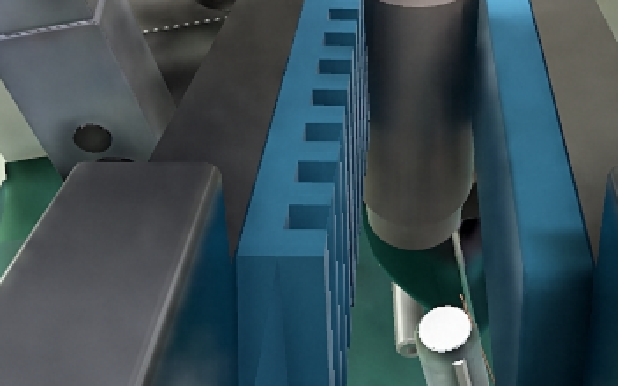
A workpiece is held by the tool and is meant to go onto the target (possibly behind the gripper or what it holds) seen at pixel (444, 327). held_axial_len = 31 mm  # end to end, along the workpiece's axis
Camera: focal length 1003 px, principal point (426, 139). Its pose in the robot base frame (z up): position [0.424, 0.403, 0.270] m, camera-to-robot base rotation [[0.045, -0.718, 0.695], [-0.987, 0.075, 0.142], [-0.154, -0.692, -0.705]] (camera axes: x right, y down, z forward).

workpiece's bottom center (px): (414, 213)
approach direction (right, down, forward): [0.15, 0.69, 0.71]
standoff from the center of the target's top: 20.7 mm
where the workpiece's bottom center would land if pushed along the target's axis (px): (443, 329)

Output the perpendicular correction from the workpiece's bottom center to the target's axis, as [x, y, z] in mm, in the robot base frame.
[0.3, -0.1, 0.0]

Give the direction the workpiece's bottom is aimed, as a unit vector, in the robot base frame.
[-0.01, 0.17, -0.99]

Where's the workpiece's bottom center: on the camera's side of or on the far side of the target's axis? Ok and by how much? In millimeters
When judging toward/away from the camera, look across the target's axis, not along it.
0.3 mm to the camera's side

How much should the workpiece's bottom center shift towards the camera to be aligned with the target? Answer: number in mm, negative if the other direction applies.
-0.3

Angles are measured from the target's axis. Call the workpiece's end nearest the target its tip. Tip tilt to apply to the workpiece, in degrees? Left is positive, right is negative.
-9°

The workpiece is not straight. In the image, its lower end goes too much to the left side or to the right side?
left

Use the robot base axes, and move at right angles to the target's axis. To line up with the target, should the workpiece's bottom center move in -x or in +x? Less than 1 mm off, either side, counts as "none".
none
